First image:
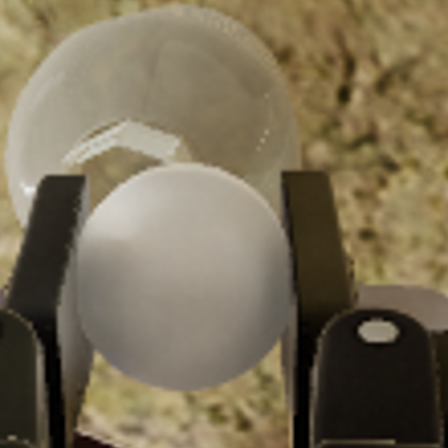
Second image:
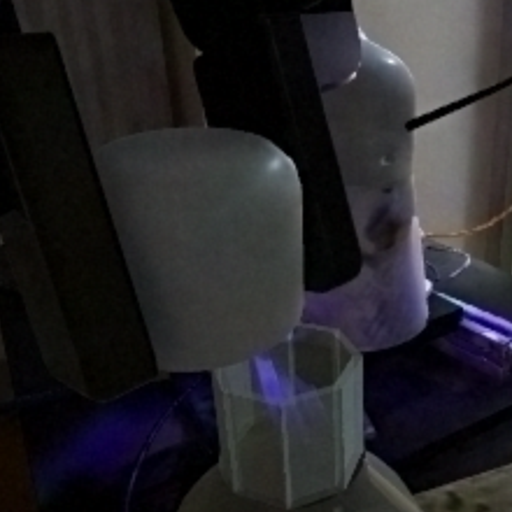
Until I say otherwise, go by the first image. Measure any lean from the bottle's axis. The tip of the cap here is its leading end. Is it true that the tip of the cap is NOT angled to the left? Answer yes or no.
no

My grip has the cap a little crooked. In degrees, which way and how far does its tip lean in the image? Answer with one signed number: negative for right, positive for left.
2°

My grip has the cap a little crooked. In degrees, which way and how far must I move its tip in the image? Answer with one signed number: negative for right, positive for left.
-2°

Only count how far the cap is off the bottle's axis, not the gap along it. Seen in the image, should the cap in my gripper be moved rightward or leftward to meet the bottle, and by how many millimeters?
Leftward, 10.1 mm

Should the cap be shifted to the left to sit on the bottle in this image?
Yes

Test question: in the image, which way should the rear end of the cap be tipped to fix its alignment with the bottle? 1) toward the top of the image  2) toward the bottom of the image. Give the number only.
2

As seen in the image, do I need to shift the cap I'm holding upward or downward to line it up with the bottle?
upward

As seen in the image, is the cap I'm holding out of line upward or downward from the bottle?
downward
